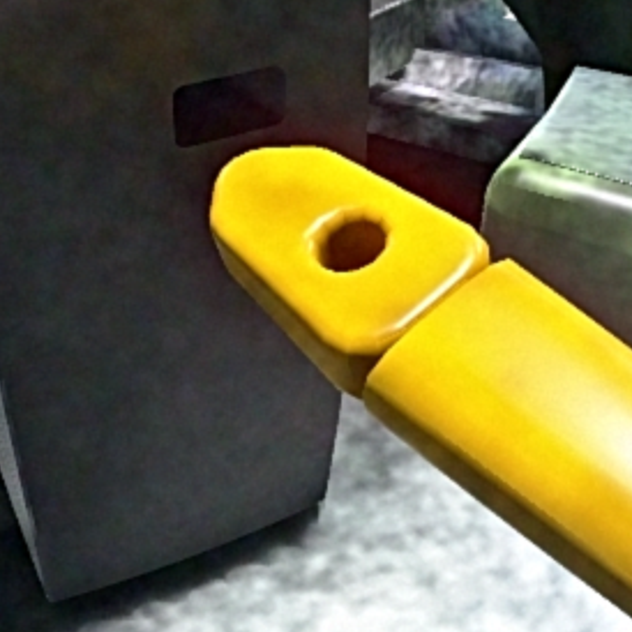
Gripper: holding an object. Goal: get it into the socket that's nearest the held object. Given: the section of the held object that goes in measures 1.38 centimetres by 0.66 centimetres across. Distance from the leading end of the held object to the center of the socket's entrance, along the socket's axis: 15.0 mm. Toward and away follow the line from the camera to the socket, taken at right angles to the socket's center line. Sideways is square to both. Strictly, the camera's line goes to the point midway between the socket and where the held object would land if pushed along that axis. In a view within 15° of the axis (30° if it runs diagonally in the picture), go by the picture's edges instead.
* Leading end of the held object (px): (241, 182)
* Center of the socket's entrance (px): (231, 106)
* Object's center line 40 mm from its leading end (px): (588, 449)
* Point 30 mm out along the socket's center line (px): (410, 218)
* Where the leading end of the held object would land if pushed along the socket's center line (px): (172, 128)
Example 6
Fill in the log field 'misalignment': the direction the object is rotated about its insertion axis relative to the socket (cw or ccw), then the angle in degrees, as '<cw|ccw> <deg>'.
ccw 19
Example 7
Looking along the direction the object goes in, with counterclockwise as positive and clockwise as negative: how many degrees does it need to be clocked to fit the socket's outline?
-19°
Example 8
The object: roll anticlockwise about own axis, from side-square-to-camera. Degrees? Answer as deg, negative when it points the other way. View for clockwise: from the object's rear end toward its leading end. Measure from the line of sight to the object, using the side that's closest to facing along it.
-25
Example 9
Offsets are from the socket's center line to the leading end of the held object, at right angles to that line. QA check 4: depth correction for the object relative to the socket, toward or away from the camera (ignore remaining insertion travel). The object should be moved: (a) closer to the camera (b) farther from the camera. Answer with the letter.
b
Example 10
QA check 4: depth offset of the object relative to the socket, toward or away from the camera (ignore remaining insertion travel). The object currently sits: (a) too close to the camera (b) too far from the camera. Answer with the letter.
a
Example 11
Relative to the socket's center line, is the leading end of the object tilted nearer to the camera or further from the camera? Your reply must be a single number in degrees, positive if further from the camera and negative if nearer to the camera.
-1
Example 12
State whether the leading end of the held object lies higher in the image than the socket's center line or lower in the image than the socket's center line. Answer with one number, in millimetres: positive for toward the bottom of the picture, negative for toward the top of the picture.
+5.7
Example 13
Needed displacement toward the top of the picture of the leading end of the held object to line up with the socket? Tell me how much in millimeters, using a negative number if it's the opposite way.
+5.7
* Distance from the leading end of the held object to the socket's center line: 7.5 mm
